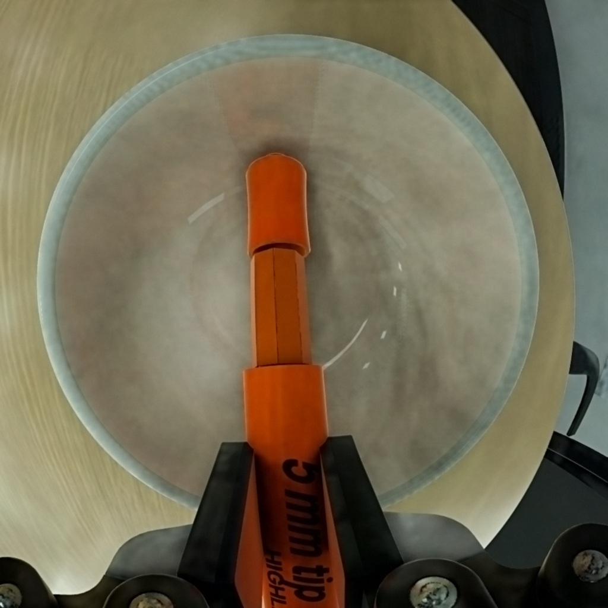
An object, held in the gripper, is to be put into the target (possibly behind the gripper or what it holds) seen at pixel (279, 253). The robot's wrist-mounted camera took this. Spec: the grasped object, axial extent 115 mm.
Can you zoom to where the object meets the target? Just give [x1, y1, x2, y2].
[130, 110, 410, 390]
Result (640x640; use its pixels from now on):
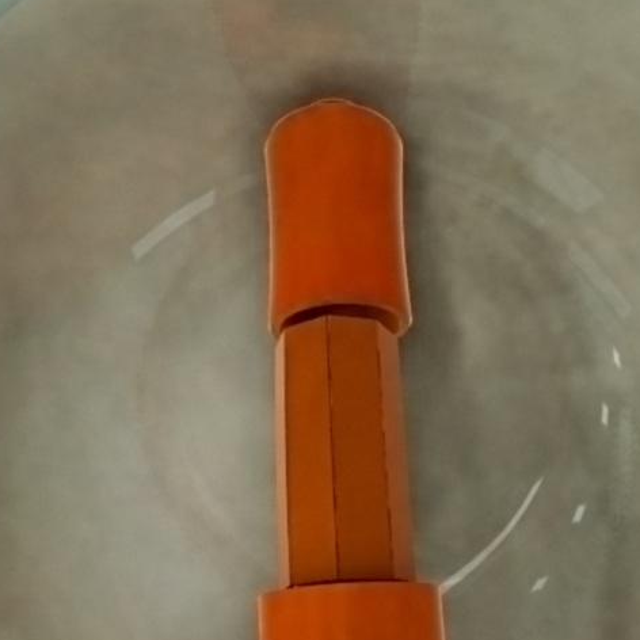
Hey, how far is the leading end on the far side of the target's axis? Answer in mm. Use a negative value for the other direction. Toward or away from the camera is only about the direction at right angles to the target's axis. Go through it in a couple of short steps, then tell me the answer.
Leading end at (335, 344), target at (340, 327)
Gap along the axis ≈ 5.3 mm
Pushed straight in, it lands at (334, 299)
Its miss has a component of 28.6 px closer to the camera
Scale that way ≈ 3.31 px/mm
Offset = 28.6 / 3.31 = 8.6 mm
So: -8.6
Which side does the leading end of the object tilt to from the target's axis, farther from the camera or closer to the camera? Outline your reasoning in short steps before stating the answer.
Leading end at (335, 344)
20 mm back along its center line: (344, 524)
If it were straight, that would be at (344, 527)
The difference has a component of 2.2 px closer to the camera
At about 1.04 px/mm, that's 2.2 / 1.04 = 2.1 mm
Its back end leans asin(2.1 / 20) = 6° that way, so its leading end points farther from the camera
So: Farther
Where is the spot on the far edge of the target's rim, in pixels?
(341, 348)
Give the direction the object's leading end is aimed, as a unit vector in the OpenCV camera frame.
[-0.07, -0.95, 0.31]
